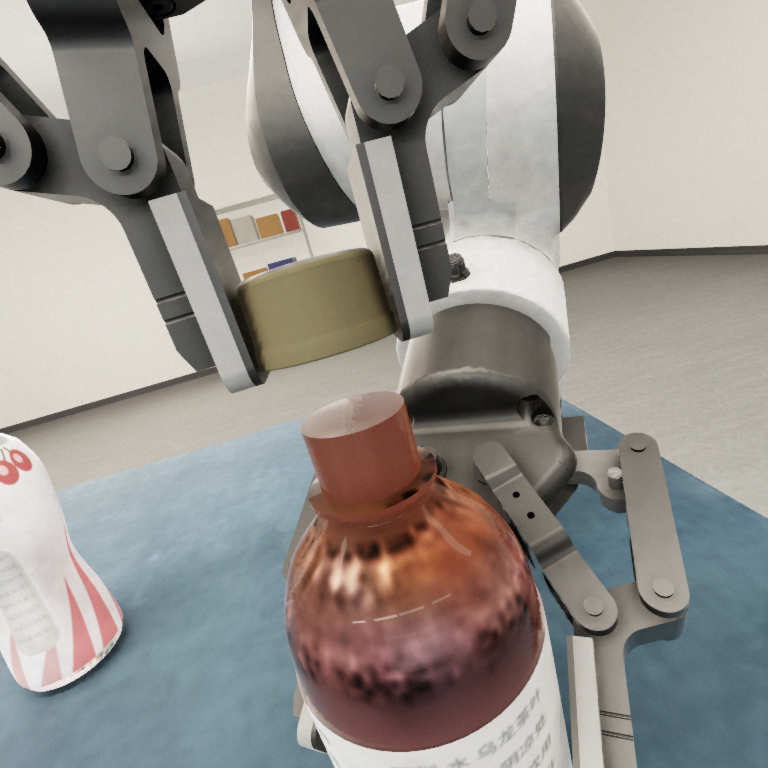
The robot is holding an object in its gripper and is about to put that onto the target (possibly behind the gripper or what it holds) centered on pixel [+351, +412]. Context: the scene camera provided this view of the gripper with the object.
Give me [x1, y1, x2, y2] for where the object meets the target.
[170, 230, 500, 560]
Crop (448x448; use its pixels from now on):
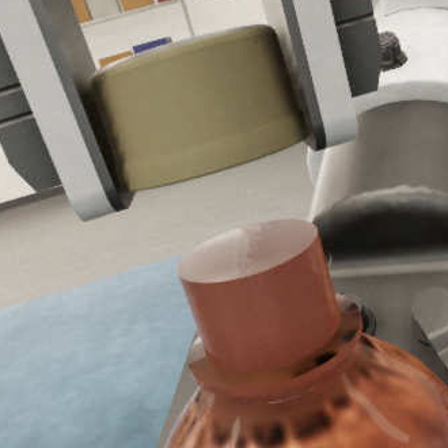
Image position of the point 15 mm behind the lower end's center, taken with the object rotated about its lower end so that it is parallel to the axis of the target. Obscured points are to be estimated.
[188, 68]
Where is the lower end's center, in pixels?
[217, 161]
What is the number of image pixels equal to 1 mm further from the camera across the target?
1.9
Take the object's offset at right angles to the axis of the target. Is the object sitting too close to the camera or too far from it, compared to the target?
Too close
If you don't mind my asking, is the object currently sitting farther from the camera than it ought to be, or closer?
closer
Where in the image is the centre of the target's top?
[247, 248]
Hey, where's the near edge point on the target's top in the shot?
[255, 274]
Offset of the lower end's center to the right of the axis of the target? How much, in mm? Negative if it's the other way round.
-0.5
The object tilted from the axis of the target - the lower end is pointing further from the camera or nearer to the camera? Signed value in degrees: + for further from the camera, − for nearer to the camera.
-5
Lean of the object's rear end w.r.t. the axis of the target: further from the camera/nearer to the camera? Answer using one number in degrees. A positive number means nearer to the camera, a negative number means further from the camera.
-5
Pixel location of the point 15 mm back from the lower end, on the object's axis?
[188, 68]
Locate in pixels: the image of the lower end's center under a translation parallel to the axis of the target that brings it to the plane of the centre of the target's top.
[245, 253]
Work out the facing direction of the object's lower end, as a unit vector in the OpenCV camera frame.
[0.27, 0.94, 0.20]
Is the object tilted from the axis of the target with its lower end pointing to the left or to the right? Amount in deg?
0°
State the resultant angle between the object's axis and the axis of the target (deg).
5°
